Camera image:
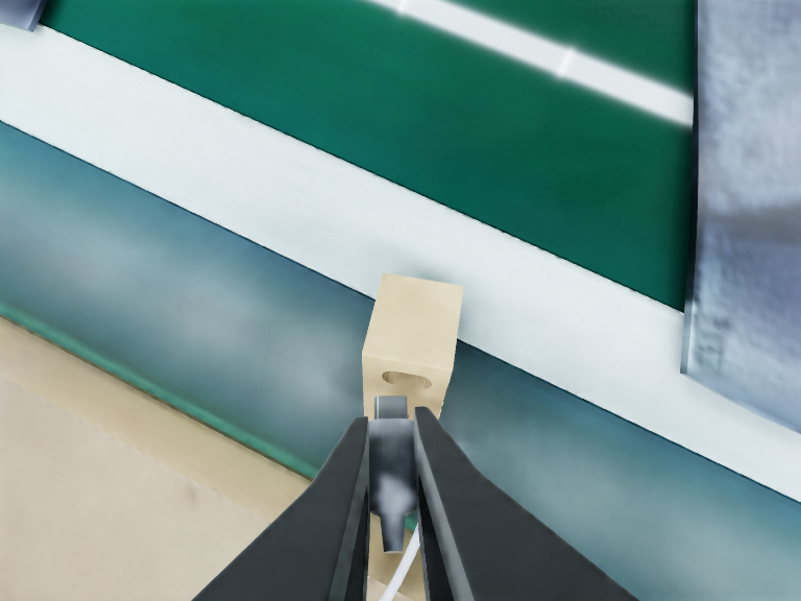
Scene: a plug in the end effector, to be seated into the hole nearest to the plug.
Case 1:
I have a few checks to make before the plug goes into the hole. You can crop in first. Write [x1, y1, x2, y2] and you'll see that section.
[260, 320, 540, 600]
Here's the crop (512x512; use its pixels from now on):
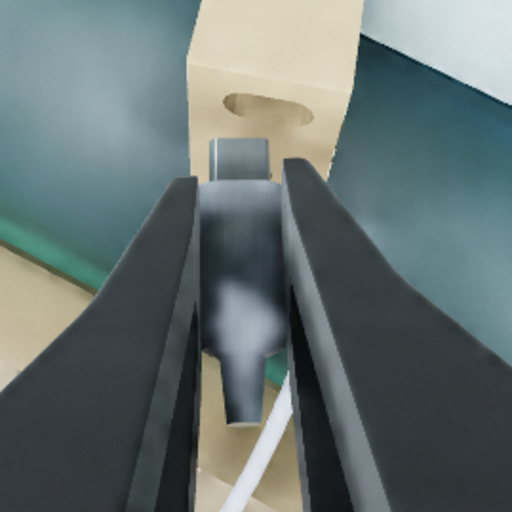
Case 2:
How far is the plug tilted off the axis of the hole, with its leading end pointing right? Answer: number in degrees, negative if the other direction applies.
-12
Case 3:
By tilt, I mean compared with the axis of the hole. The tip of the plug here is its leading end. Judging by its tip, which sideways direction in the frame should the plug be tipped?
Right
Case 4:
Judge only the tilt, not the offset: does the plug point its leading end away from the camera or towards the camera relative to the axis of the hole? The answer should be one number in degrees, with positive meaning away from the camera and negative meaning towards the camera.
-2
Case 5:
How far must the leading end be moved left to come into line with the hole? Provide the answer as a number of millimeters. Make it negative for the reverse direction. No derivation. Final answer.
-3.1
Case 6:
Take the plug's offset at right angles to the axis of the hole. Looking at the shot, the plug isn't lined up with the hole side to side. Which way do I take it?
Right
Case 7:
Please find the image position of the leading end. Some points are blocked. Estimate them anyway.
(238,141)
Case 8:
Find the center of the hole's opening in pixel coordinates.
(268,109)
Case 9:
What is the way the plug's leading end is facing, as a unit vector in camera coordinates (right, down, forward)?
[-0.03, -0.83, 0.56]
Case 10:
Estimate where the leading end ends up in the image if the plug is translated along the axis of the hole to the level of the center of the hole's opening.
(246,104)
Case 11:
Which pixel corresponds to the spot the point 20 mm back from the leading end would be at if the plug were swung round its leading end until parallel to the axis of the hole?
(208,288)
